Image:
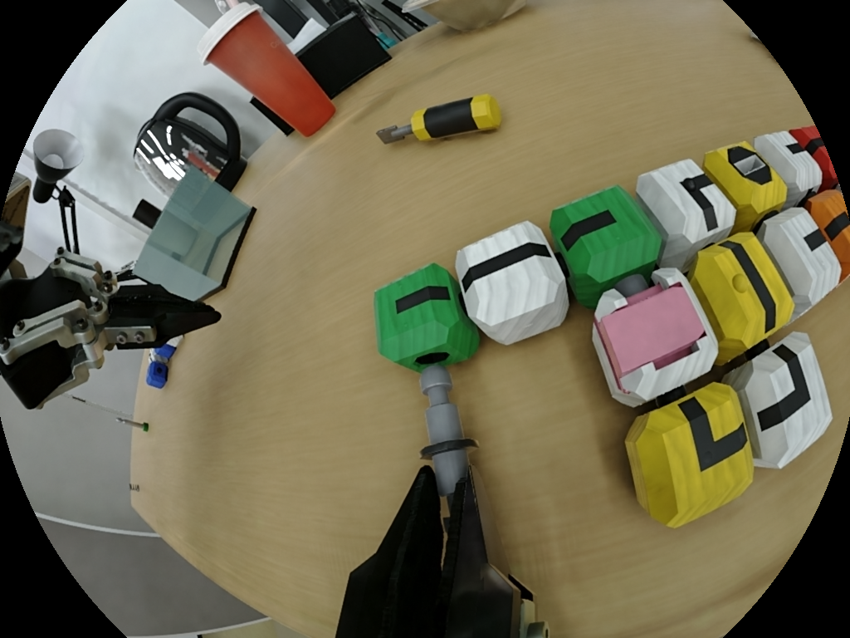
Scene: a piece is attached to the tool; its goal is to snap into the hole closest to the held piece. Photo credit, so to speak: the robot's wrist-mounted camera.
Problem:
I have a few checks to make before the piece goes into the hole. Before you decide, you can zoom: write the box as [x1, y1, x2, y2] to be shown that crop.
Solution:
[350, 330, 490, 470]
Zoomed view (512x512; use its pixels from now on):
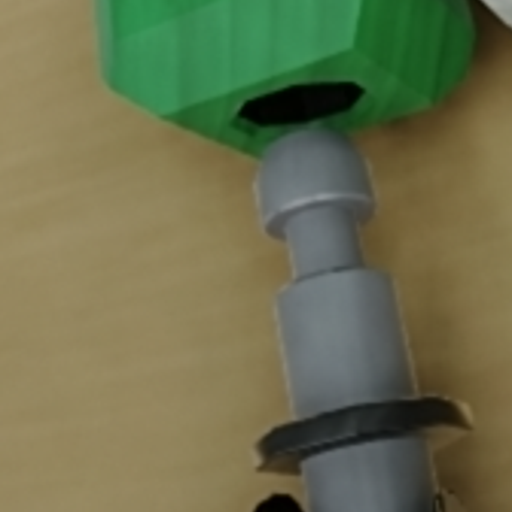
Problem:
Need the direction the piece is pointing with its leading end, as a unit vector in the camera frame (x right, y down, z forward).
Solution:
[-0.15, -0.81, 0.57]
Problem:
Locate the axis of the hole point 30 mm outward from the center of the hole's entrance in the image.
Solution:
x=365, y=449
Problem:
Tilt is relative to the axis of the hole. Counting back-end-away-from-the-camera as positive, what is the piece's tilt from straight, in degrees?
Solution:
-8 degrees
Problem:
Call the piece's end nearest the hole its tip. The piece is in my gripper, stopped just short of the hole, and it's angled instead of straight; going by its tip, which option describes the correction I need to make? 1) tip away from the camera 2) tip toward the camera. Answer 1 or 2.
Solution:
2
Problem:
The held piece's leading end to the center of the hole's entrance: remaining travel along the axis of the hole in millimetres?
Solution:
3.4 mm
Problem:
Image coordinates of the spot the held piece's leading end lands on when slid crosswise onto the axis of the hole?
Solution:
x=308, y=145
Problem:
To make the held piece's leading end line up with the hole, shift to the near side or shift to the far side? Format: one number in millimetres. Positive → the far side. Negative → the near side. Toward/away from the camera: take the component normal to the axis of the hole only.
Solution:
-0.2
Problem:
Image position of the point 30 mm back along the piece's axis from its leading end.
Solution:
x=371, y=487
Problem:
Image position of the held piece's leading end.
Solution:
x=306, y=146
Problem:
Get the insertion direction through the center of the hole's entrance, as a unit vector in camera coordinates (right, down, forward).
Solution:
[-0.17, -0.88, 0.45]
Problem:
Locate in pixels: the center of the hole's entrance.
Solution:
x=301, y=109
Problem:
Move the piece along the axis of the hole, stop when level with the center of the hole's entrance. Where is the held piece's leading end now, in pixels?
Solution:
x=299, y=110
